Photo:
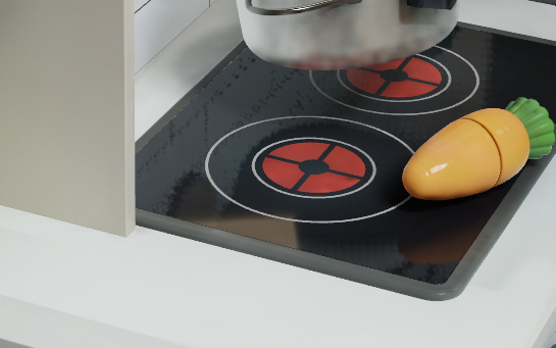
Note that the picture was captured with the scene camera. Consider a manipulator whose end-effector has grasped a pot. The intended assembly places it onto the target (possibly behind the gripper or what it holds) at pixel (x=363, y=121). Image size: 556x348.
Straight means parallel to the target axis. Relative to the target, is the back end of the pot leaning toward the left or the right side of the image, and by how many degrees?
Toward the left side, 9 degrees
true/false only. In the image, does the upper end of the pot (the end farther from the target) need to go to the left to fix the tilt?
false
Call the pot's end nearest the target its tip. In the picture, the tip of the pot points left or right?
right
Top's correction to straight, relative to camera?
8° toward the camera.
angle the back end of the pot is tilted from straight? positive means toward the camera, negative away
-8°
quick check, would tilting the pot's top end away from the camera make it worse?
yes
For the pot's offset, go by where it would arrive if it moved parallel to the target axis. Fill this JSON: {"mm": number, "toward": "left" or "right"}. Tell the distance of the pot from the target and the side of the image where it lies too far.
{"mm": 8, "toward": "left"}
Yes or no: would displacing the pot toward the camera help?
Yes
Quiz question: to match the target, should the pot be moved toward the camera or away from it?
Toward it
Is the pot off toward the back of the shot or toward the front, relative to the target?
Toward the back
